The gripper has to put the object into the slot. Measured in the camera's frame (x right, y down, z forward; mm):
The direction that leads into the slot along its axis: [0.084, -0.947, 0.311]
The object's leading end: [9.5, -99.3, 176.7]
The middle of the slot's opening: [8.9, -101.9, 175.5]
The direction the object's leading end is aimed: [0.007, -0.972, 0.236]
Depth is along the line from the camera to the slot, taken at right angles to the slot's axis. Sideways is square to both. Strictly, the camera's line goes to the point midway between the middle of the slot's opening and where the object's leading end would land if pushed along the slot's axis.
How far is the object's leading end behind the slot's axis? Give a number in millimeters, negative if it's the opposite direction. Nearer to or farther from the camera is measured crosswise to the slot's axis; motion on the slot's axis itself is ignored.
+2
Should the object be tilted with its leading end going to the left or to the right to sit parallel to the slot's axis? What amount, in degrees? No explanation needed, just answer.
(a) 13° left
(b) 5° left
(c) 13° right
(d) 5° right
d
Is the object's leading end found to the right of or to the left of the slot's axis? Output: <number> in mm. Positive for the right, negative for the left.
+1
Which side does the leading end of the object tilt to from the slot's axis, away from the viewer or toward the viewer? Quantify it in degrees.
4° toward
